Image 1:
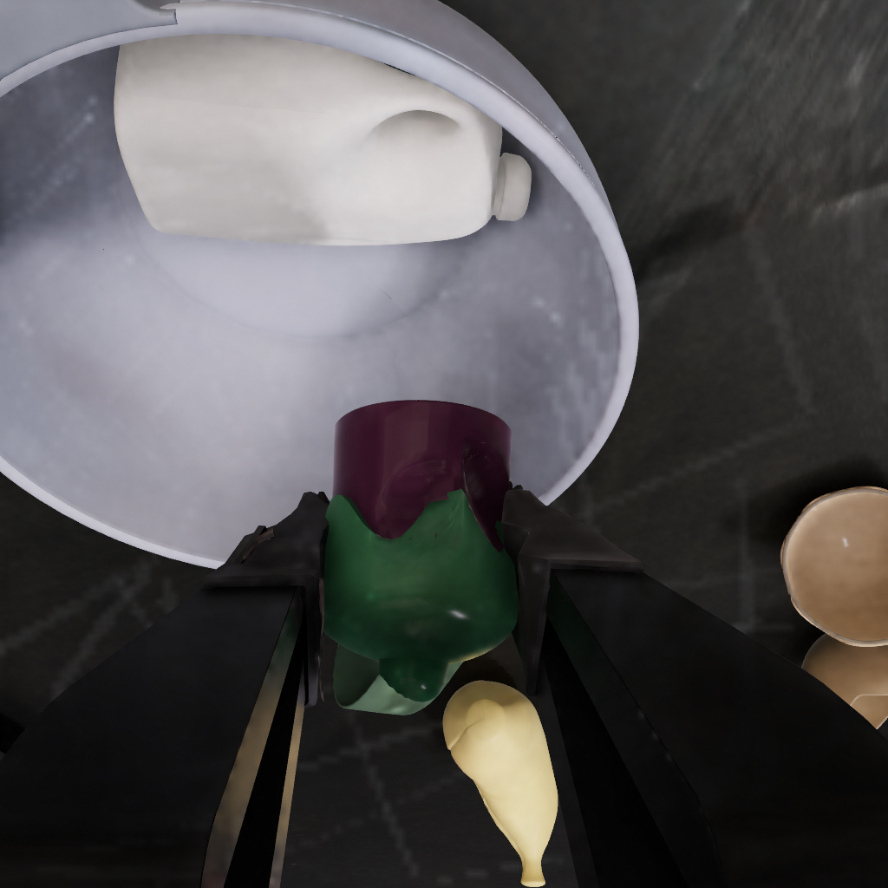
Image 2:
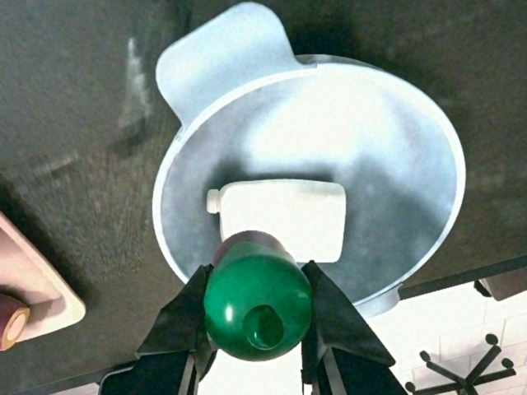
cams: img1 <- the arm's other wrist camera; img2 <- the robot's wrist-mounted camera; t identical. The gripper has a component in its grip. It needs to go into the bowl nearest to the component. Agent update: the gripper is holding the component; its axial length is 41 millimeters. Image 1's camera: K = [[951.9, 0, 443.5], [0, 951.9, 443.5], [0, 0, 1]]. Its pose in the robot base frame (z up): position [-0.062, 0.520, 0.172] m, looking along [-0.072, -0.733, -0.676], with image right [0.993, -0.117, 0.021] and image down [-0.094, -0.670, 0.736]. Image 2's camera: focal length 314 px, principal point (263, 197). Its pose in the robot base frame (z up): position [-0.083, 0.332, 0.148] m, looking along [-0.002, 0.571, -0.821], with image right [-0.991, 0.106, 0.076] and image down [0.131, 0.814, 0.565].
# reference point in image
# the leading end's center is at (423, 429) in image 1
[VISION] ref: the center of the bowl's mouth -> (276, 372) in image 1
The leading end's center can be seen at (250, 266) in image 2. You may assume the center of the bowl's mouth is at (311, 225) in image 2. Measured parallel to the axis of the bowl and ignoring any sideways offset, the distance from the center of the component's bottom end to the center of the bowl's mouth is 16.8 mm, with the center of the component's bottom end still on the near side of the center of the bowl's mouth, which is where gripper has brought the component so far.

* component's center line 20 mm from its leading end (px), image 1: (419, 556)
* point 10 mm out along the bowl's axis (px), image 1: (270, 415)
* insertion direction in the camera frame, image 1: [-0.02, -0.74, 0.68]
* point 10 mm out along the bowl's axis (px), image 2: (316, 242)
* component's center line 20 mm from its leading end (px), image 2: (256, 294)
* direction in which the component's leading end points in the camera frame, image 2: [-0.11, -0.19, 0.97]
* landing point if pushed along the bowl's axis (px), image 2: (249, 234)
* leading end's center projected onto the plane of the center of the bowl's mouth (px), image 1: (422, 355)
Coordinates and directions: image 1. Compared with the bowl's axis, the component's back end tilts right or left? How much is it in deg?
0 degrees
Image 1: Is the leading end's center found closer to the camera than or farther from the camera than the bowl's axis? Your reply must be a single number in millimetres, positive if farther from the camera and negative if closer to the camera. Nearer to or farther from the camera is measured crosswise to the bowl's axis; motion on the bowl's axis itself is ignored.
-6.5
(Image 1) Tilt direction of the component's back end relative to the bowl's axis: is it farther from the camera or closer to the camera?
farther
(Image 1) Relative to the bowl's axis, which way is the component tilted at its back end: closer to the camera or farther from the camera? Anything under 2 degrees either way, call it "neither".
farther
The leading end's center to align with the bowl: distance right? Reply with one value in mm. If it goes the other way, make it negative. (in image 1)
-24.0
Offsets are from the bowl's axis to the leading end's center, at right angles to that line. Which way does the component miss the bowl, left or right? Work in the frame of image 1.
right
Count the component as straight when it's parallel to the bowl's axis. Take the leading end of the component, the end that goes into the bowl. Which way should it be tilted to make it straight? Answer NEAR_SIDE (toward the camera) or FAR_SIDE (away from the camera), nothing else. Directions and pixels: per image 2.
NEAR_SIDE
